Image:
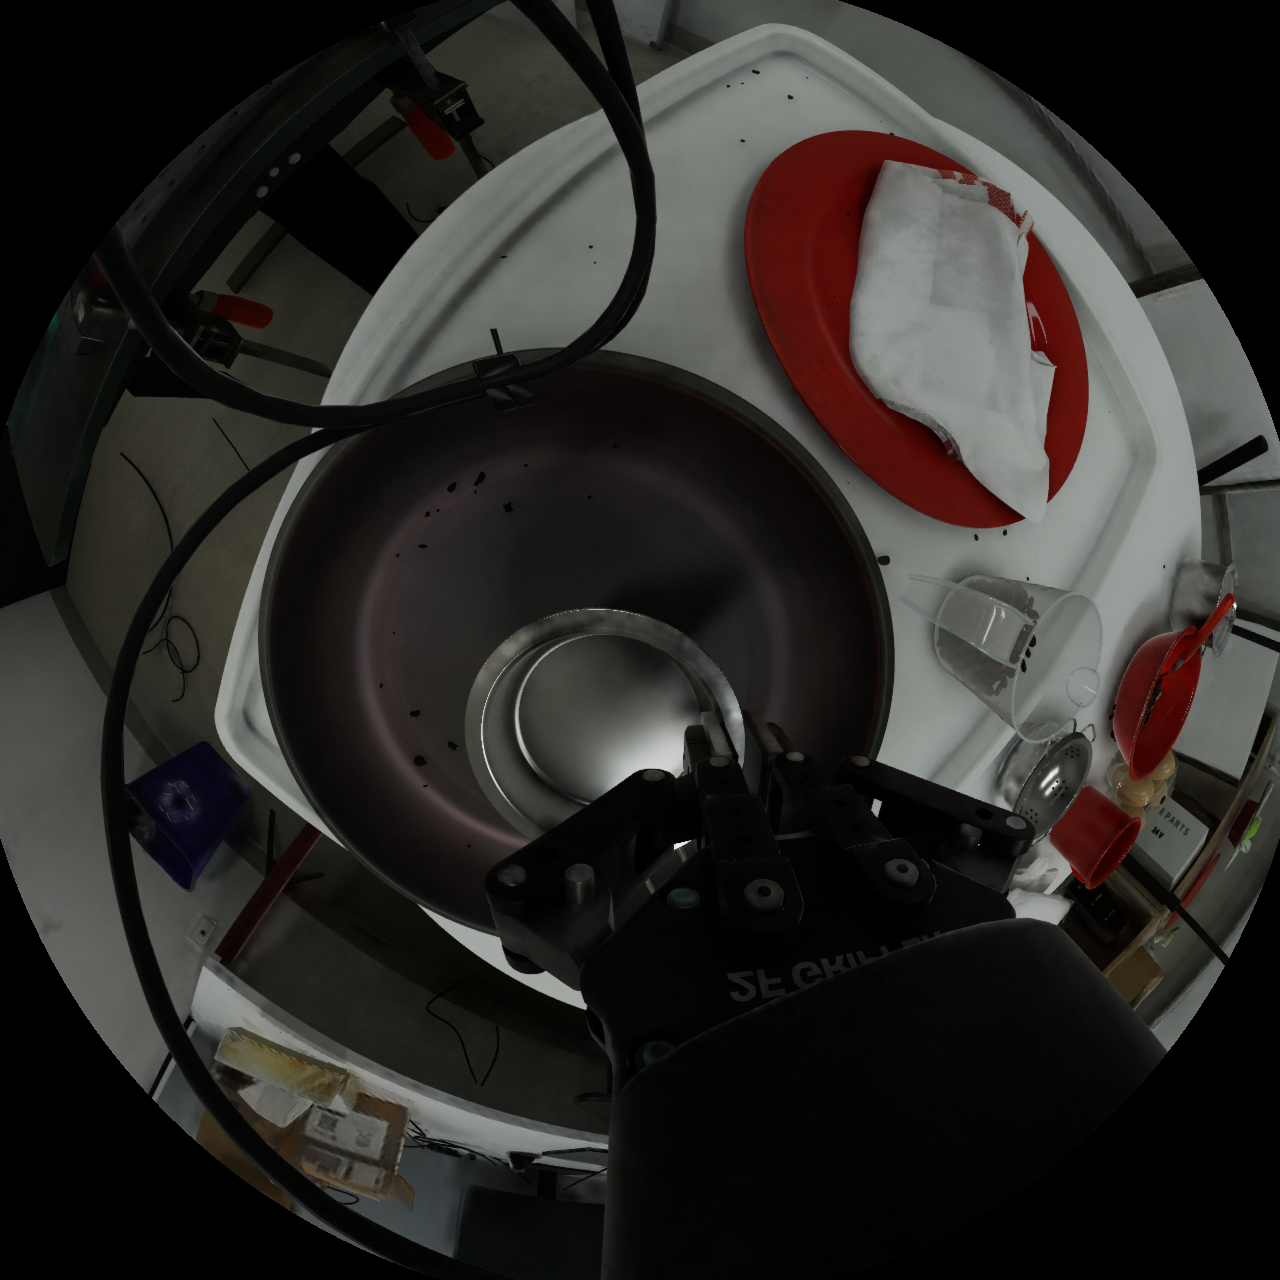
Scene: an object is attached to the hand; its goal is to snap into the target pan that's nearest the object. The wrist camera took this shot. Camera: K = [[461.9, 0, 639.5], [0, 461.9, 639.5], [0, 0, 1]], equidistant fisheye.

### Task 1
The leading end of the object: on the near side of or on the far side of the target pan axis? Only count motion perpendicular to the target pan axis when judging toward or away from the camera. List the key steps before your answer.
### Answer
Leading end at [608, 724], target pan at [552, 738]
Gap along the axis ≈ 6.3 mm
Pushed straight in, it lands at [608, 717]
Its miss has a component of 30.3 px to the near side
Scale that way ≈ 2.09 px/mm
Offset = 30.3 / 2.09 = 14.5 mm
So: Near side
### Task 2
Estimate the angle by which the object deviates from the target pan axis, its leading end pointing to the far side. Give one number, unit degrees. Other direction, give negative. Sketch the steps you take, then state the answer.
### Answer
If it were straight, the object would be seen about 28° from end-on
It's seen about 25° from end-on
Its rear end leans 28 - 25 = 3° to the near side, so its leading end points to the far side
So: 3
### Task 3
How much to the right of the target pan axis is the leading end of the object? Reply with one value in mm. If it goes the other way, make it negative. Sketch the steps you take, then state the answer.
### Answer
Leading end at [608, 724], target pan at [552, 738]
Gap along the axis ≈ 6.3 mm
Pushed straight in, it lands at [608, 717]
Its miss has a component of 52.3 px right
Scale that way ≈ 2.4 px/mm
Offset = 52.3 / 2.4 = 21.8 mm
So: 21.8
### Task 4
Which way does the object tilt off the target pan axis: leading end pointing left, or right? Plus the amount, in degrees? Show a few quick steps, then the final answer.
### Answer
Leading end at [608, 724]
20 mm back along its center line: [602, 746]
If it were straight, that would be at [607, 750]
The difference has a component of 5.8 px left
At about 2.78 px/mm, that's 5.8 / 2.78 = 2.1 mm
Its rear end leans asin(2.1 / 20) = 6° that way, so its leading end points right
So: Right, 6 deg
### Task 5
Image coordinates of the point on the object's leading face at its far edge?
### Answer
[592, 807]
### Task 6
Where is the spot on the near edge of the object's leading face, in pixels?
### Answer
[627, 625]
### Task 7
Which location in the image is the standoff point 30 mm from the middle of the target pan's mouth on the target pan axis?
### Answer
[542, 778]
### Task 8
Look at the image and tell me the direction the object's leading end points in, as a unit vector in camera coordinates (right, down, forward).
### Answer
[0.05, -0.23, 0.97]
